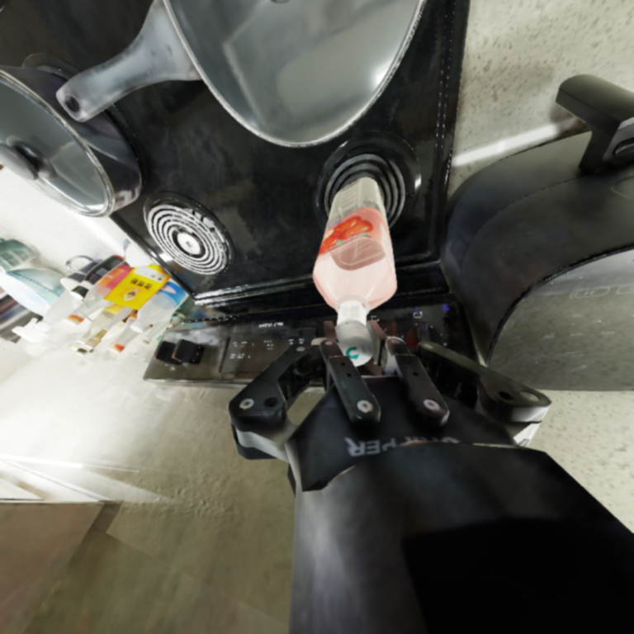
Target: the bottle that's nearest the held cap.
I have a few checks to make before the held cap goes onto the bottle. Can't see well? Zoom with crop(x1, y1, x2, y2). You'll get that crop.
crop(290, 280, 390, 380)
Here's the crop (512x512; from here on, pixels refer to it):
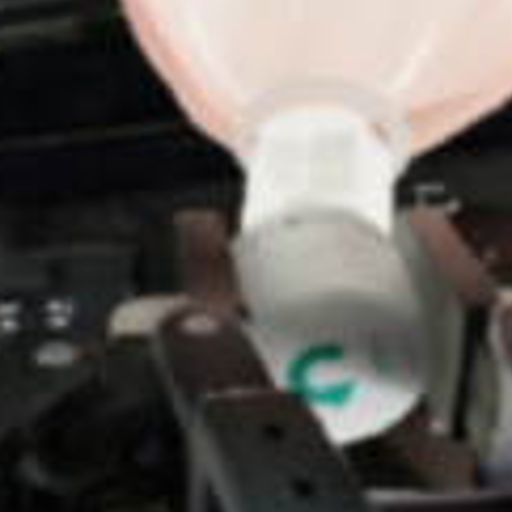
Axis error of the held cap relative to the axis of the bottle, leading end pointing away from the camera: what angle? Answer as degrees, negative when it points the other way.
19
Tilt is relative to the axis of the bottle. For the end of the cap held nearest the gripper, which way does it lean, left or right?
right
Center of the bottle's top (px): (312, 238)
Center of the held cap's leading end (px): (308, 282)
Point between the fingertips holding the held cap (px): (303, 263)
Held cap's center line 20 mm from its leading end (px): (331, 358)
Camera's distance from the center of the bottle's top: 17.9 cm
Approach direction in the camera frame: [0.16, -0.75, 0.64]
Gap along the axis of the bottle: 9.4 mm
